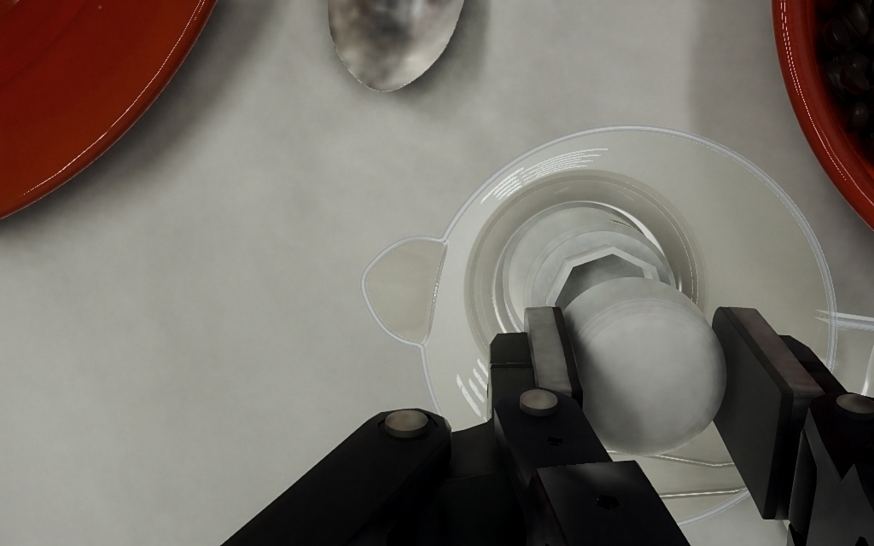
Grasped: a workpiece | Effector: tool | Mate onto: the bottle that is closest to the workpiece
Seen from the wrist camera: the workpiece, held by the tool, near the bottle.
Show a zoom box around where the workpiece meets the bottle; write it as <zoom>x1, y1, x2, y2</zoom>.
<zoom>500, 130, 860, 490</zoom>
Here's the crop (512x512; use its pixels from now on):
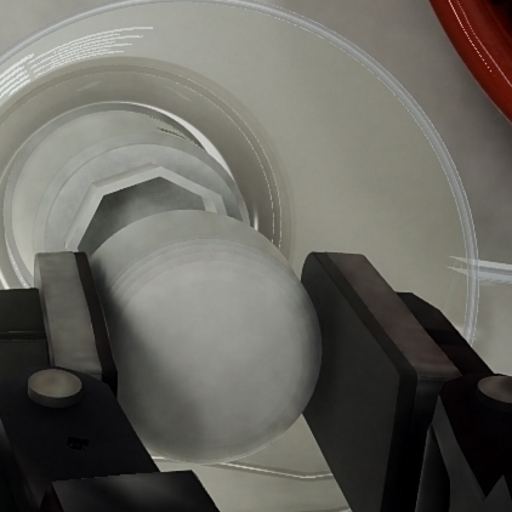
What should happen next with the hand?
Swing the workpiece's tail end 2 degrees left and 3 degrees up in the image, pivoting on its leading end. Move the workpiece 1.1 mm left and 7.0 mm up in the image. Then guide it straight on.
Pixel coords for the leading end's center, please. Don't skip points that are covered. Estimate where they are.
[185, 328]
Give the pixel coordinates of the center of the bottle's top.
[154, 252]
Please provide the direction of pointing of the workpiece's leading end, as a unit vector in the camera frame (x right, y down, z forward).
[0.03, -0.13, 0.99]
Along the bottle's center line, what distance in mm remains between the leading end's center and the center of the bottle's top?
Hard to tell when looking along the axis: probably 18 to 38 mm. A look from the side would settle it.
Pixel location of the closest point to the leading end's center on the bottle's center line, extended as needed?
[178, 276]
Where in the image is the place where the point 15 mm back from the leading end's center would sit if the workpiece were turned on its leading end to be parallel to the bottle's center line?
[204, 351]
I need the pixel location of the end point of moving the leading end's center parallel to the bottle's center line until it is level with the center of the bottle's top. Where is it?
[160, 297]
